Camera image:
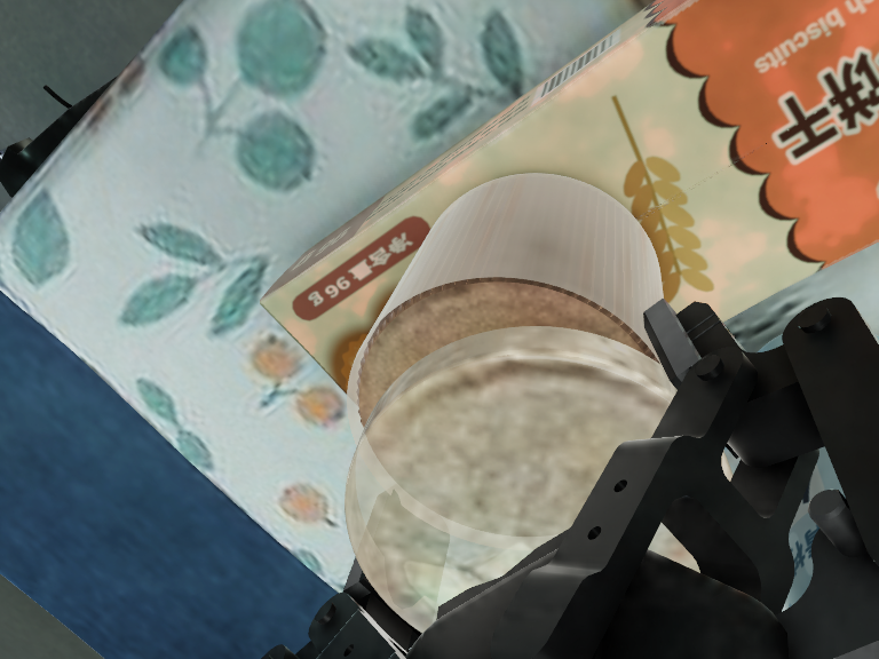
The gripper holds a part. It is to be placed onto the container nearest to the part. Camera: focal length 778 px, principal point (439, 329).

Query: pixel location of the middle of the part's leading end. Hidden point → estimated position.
(535, 493)

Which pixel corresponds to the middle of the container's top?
(507, 421)

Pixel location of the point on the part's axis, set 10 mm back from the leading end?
(535, 522)

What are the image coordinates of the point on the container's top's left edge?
(355, 391)

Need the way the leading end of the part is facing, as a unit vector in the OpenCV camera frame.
[0.12, -0.41, 0.90]

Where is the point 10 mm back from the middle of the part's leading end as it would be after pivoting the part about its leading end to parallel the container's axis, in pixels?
(531, 525)

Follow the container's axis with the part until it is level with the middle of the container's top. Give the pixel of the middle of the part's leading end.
(542, 447)

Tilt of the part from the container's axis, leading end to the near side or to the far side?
Far side

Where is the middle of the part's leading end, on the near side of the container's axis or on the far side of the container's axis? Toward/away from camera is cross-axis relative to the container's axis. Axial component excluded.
Far side

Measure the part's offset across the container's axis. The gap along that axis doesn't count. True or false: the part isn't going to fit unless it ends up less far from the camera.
True

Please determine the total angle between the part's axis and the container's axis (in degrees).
7 degrees
